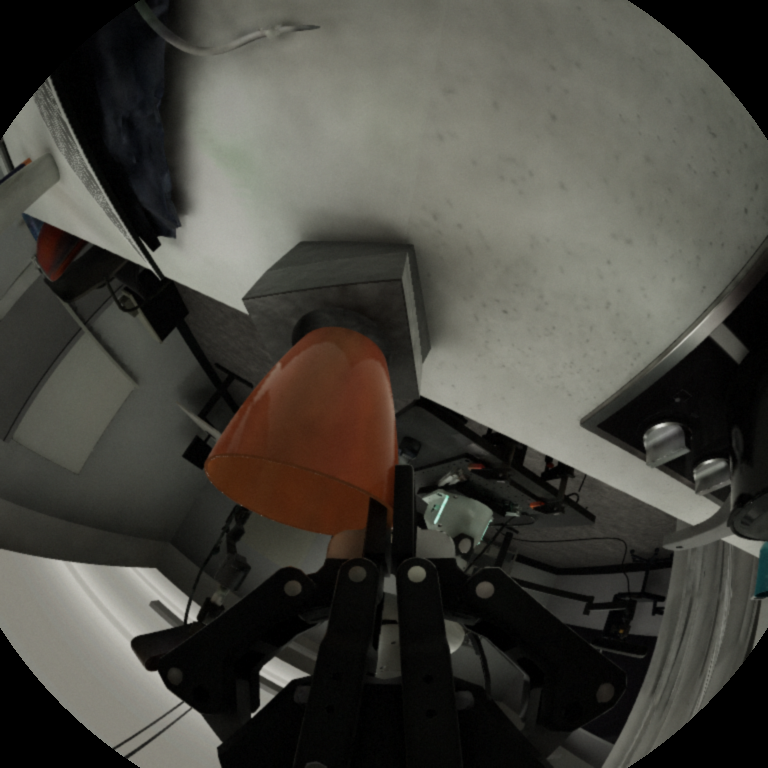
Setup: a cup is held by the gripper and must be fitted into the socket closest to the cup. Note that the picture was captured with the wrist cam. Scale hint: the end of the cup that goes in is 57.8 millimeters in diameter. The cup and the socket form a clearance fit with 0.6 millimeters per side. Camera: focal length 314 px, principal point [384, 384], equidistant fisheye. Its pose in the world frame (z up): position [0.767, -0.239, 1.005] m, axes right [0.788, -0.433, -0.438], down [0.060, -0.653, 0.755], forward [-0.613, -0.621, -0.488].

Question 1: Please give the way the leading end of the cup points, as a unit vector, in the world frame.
[-0.34, 0.01, -0.94]

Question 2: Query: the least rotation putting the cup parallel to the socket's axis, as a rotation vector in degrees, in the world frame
[0, 0, 0]

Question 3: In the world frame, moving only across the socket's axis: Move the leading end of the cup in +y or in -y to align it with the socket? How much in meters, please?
-y, 0.002 m

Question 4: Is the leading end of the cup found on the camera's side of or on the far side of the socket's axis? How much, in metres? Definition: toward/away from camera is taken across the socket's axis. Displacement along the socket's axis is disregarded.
Camera's side, 0.006 m

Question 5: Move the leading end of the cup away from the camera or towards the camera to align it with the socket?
Away

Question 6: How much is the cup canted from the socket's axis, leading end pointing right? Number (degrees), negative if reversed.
0
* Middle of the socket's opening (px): [340, 350]
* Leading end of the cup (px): [341, 362]
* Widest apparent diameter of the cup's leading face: 93 px
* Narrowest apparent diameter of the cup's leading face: 65 px
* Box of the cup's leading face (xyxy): [297, 325, 387, 393]
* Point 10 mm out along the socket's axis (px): [335, 362]
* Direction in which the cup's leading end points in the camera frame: [0.14, -0.73, 0.67]
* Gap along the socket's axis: 0.014 m
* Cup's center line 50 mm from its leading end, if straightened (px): [314, 443]
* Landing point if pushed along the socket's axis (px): [347, 345]
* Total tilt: 0°
